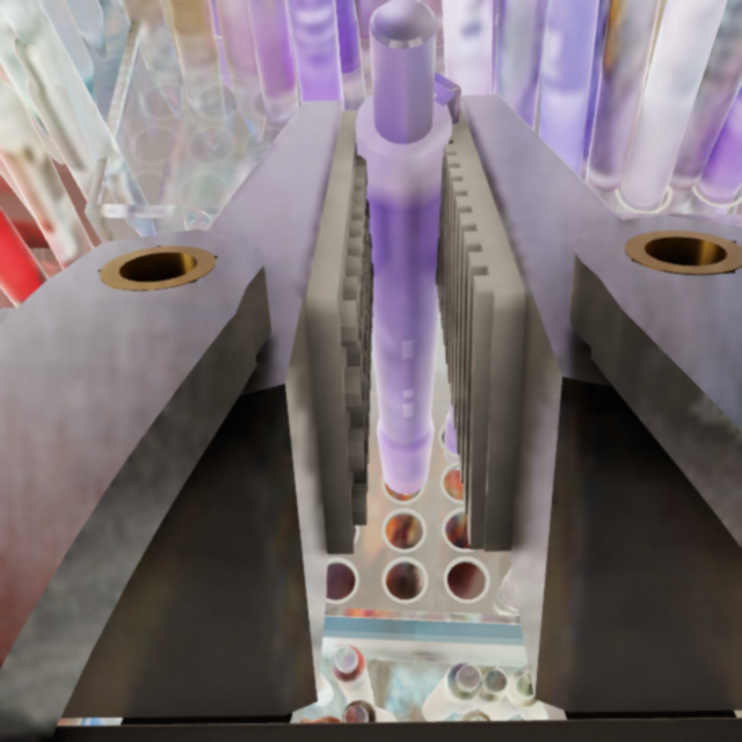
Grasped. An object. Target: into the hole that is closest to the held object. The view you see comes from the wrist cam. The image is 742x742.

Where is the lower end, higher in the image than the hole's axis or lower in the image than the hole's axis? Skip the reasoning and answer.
lower
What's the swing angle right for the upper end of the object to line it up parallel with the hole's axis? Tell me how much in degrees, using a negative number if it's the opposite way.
0
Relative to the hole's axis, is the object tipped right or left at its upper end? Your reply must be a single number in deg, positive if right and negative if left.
0
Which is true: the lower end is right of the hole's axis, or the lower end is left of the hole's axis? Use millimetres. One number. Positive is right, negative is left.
0.4
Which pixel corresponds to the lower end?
[405, 492]
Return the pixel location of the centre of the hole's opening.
[404, 530]
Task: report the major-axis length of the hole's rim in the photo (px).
38 px
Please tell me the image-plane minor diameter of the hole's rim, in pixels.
37 px
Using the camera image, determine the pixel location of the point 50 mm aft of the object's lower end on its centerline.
[405, 418]
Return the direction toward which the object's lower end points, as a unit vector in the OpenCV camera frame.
[0.04, 0.42, 0.91]
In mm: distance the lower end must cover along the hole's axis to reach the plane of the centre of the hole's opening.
Can't tell exactly from nearly end-on: about 31 to 58 mm. A look from the side would help.
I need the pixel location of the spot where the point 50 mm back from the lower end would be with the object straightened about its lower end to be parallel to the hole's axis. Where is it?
[405, 417]
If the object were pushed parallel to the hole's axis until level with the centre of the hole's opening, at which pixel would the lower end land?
[405, 543]
